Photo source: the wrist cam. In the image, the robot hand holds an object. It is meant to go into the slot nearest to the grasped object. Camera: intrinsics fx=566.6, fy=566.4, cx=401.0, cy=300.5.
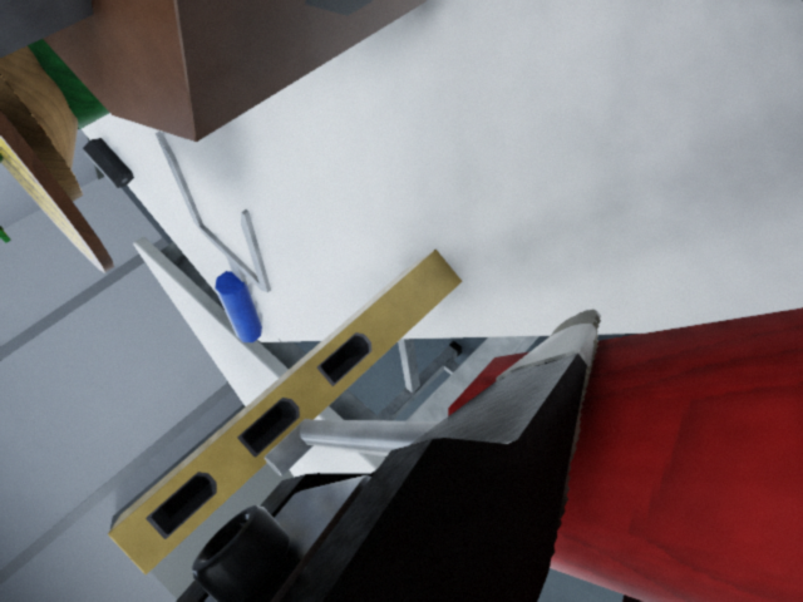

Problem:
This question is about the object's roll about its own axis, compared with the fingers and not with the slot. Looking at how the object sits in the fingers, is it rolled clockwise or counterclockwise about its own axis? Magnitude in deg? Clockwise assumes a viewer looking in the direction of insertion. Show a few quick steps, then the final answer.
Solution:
Across its leading end, its midline runs from (269, 466) to (314, 423)
Square in the fingers, that would run from (269, 466) to (314, 423)
So it's rolled about 0°
=> 0°
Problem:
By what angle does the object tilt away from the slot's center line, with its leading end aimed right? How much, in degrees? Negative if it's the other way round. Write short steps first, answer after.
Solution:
Leading end at (292, 444)
50 mm back along its center line: (353, 454)
If it were straight, that would be at (332, 456)
The difference has a component of 21.2 px right
At about 4.58 px/mm, that's 21.2 / 4.58 = 4.6 mm
Its tail end leans asin(4.6 / 50) = 5° that way, so its leading end points left
=> -5
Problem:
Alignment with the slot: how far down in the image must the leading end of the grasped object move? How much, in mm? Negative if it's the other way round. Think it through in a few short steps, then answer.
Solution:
Leading end at (292, 444), slot at (271, 425)
Gap along the axis ≈ 20.4 mm
Pushed straight in, it lands at (282, 441)
Its miss has a component of 16.5 px down in the image
Scale that way ≈ 3.16 px/mm
Offset = 16.5 / 3.16 = 5.2 mm
=> -5.2
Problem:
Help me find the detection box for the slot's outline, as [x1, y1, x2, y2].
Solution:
[243, 401, 295, 453]
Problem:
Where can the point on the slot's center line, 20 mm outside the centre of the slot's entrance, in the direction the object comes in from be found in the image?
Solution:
(280, 426)
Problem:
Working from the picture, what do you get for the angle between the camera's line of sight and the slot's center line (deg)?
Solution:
8
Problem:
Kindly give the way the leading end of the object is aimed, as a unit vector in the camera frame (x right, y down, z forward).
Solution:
[-0.43, 0.18, 0.88]
